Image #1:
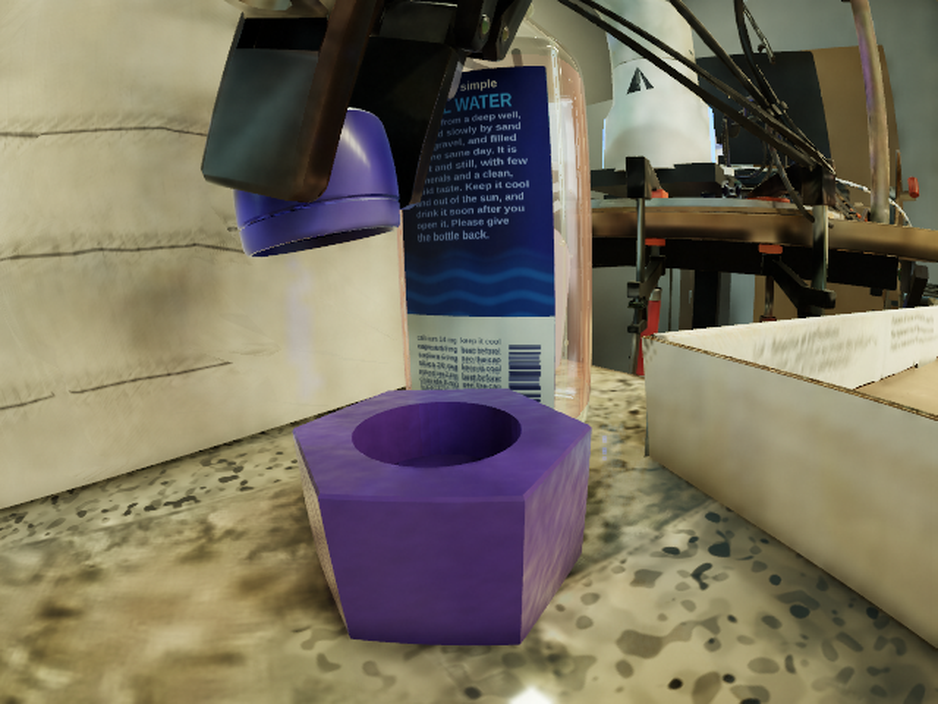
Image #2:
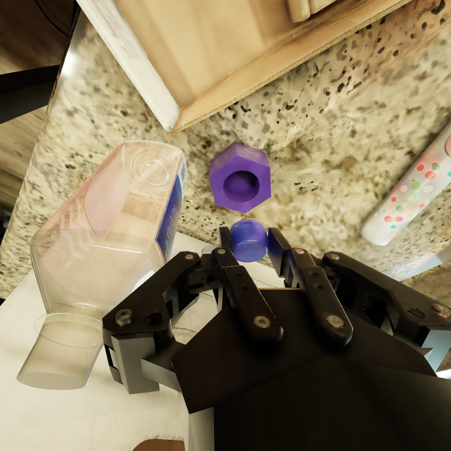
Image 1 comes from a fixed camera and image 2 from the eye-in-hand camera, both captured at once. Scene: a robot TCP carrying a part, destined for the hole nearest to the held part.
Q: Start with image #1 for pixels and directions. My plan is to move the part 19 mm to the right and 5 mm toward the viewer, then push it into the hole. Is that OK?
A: Not yet. Swing the part's tail end 6.8 degrees to the right, pivoting on its leading end. Then make that move, and guide it straight in.
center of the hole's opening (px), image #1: [436, 429]
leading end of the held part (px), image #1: [323, 241]
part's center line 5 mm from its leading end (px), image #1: [318, 215]
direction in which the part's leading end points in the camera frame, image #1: [0.16, 0.97, 0.21]
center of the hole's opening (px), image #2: [241, 187]
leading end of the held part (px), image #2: [246, 231]
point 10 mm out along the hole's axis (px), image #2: [242, 193]
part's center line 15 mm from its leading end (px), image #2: [248, 245]
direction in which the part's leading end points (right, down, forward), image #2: [-0.04, -0.74, 0.68]
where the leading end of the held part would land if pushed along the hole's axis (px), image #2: [243, 205]
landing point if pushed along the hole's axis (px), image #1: [340, 427]
